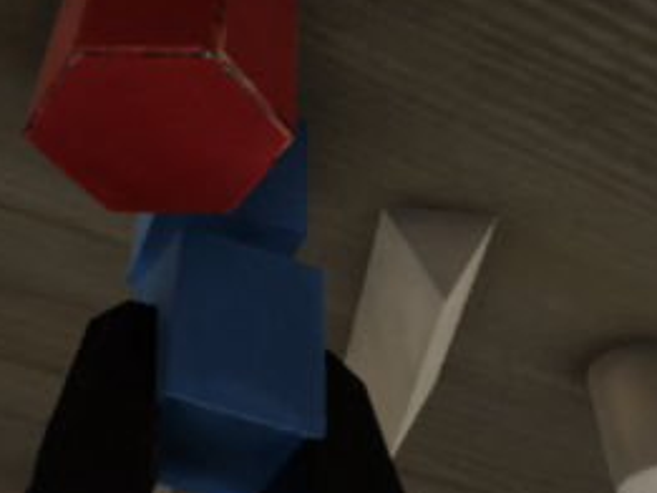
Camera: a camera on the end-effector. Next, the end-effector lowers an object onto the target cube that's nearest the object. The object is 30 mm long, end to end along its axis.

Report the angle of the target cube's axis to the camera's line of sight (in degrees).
56.0
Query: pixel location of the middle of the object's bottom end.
(222, 286)
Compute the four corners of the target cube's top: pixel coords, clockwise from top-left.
(160, 197), (309, 233), (261, 314), (124, 284)
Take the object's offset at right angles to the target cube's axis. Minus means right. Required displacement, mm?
2 mm
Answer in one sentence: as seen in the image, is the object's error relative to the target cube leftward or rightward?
Its error is rightward.
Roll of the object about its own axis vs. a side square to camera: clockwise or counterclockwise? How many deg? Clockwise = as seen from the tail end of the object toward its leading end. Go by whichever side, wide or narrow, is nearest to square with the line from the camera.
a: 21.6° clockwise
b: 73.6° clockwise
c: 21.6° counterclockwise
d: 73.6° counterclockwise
a
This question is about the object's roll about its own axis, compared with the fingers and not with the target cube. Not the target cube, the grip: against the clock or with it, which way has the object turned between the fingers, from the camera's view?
with
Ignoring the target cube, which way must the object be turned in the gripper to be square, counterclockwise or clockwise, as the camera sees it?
It must be turned counterclockwise in the gripper.
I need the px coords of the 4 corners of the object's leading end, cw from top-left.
(184, 221), (326, 269), (256, 343), (125, 302)
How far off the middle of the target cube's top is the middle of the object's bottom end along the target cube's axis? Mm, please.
11 mm
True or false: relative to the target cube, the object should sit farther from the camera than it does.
True
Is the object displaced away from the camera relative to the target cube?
No
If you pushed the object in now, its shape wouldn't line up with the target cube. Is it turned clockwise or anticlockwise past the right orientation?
It's turned clockwise past it.
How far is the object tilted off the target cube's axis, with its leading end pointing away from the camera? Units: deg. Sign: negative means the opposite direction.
0.1
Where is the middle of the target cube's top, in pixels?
(213, 259)
